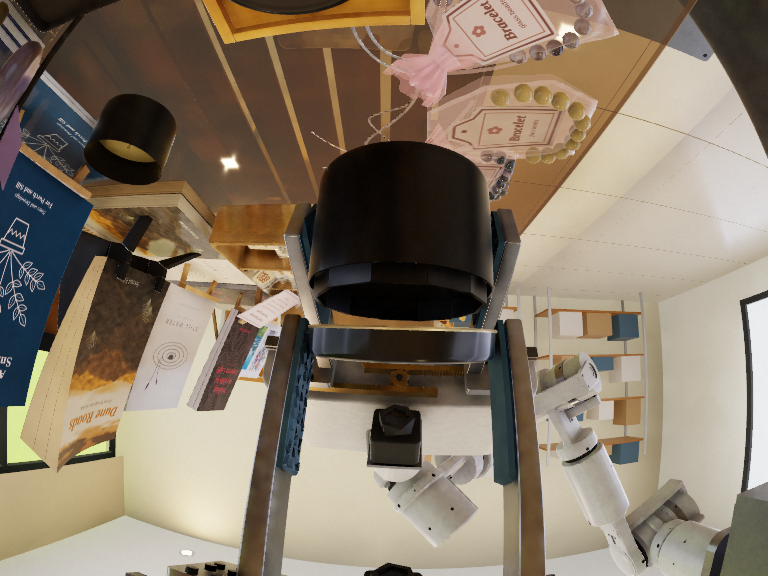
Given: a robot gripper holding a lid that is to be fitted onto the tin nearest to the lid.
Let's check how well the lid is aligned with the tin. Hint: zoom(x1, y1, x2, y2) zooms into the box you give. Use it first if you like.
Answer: zoom(200, 180, 540, 520)
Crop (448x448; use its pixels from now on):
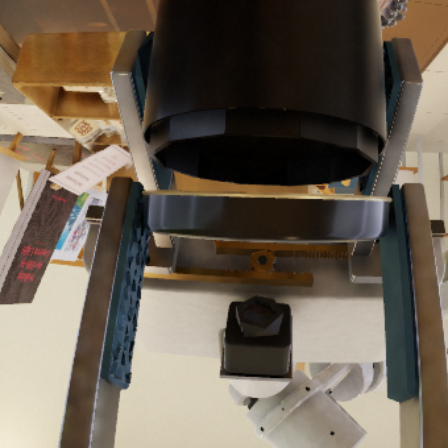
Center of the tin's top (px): [263, 165]
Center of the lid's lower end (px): [267, 196]
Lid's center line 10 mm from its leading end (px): [265, 233]
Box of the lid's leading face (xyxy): [142, 190, 391, 199]
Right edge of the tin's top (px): [375, 170]
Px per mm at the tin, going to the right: 3.8
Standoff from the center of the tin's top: 6.8 mm
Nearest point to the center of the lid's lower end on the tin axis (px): [261, 191]
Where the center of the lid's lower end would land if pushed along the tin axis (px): [268, 171]
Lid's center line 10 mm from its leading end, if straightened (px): [265, 232]

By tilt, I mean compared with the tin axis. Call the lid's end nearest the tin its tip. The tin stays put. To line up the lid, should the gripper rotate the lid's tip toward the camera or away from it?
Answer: Rotate the tip 8° away from the camera.

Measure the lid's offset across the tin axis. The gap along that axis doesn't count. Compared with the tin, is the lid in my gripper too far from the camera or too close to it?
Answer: It's too far from the camera.

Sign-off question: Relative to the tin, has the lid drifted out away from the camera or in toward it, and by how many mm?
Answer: Out away from the camera, 7.5 mm

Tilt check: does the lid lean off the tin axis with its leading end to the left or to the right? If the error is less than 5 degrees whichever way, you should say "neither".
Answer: neither
